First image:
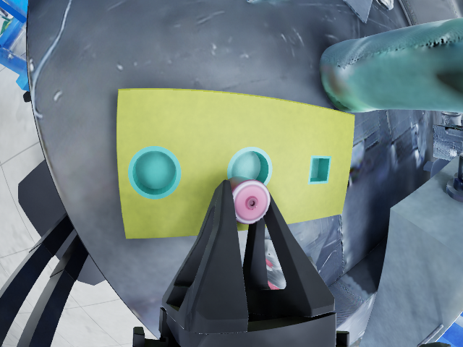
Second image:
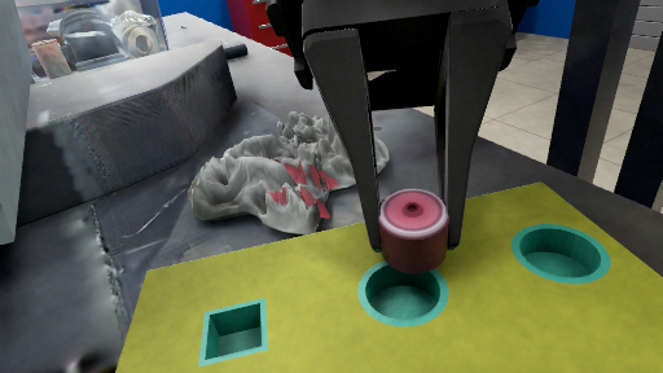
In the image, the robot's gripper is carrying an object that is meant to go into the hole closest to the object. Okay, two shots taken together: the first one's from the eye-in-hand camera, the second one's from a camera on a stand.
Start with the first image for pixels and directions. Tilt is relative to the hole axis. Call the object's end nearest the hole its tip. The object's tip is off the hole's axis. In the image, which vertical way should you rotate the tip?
Up

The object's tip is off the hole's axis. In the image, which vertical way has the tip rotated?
Down

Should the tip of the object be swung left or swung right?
It should be swung right.

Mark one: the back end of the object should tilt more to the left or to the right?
left

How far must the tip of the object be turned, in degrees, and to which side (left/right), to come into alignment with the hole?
2 degrees, right

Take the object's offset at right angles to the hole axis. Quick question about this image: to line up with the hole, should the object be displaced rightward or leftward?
It should be displaced rightward.

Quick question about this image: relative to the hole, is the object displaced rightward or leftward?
It's displaced leftward.

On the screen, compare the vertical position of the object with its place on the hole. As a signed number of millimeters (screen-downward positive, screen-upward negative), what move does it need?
-14.4 mm
